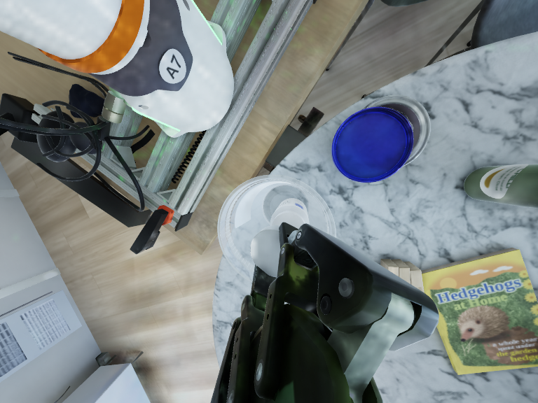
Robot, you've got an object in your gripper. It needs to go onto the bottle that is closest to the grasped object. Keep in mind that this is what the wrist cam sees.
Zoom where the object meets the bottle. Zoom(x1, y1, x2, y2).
zoom(210, 180, 320, 290)
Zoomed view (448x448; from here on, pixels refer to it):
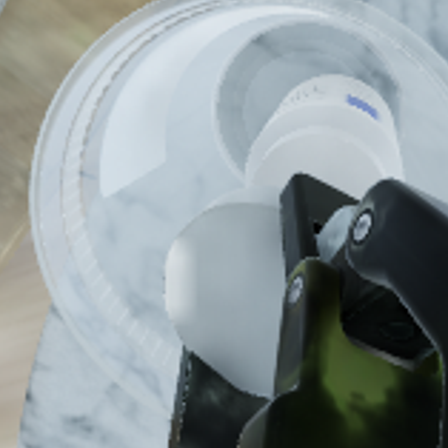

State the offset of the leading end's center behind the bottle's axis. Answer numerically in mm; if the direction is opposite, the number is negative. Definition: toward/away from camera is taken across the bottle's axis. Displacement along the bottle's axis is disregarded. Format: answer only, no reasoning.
9

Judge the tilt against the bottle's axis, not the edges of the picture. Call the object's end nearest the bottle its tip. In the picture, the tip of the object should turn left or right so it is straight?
left

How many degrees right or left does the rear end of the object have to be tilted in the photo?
9° right.
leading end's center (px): [272, 278]
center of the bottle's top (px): [318, 202]
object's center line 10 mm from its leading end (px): [259, 297]
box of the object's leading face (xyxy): [185, 184, 369, 367]
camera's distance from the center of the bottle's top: 19.6 cm
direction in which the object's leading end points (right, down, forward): [0.36, -0.17, 0.92]
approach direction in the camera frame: [0.19, -0.16, 0.97]
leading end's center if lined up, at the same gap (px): [307, 253]
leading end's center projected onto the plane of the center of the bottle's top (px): [290, 223]
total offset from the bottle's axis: 11 mm
